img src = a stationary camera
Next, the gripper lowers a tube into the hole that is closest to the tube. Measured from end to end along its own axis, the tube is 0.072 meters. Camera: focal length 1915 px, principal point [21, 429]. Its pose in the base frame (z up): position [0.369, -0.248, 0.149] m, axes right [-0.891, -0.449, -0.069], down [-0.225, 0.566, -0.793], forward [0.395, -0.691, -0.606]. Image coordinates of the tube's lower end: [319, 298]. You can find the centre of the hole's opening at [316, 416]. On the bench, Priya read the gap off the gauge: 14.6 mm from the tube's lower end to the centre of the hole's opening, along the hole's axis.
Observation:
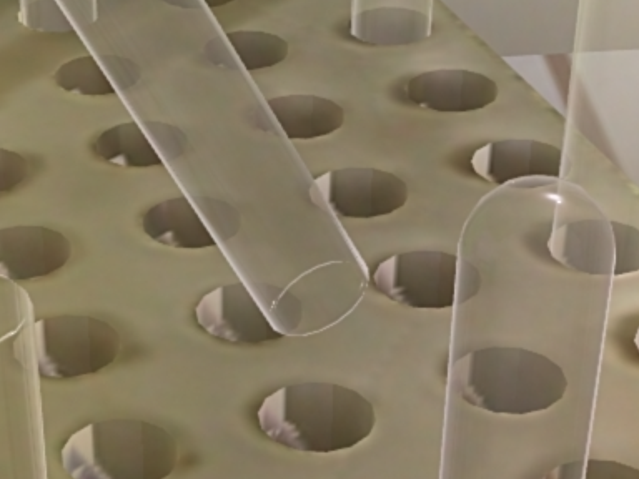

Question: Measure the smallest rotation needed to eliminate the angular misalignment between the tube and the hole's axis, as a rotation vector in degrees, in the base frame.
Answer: [13, -25, 0]
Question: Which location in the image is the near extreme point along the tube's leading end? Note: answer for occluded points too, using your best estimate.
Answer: [320, 333]
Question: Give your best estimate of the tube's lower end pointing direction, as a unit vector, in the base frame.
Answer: [-0.41, -0.23, -0.88]
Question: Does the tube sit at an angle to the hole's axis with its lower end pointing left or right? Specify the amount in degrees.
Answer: 27.5° right
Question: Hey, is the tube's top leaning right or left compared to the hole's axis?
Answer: left
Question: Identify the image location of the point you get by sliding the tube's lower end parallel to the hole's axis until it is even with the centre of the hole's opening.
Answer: [316, 413]
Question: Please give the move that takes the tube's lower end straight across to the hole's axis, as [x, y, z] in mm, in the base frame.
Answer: [-0.2, 0.5, 0.0]
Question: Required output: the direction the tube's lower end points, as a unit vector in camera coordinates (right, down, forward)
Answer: [0.53, 0.66, 0.53]
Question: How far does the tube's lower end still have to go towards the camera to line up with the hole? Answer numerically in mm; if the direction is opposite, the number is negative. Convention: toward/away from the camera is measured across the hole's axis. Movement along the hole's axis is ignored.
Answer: 0.5
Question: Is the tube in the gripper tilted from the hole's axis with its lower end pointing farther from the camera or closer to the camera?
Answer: farther
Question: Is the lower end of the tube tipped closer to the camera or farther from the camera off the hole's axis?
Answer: farther
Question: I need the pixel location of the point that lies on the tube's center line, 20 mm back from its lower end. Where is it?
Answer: [226, 152]
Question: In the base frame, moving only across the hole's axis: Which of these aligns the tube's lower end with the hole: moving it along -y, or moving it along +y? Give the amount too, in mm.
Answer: 0.5 mm +y
